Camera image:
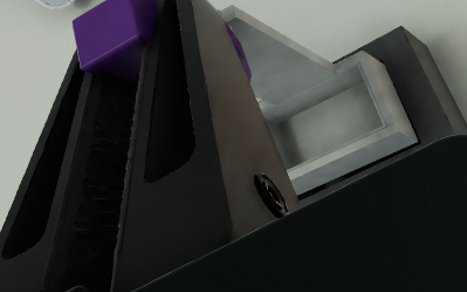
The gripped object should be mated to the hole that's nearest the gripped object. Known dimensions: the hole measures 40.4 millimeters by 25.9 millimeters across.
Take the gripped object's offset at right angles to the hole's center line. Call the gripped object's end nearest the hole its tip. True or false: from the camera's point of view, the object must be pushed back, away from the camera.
True
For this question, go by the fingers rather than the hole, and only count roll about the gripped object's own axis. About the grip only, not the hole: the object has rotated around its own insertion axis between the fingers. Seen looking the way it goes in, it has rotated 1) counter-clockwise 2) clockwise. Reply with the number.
2
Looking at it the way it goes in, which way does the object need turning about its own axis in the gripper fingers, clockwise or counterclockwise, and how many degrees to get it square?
2° counterclockwise
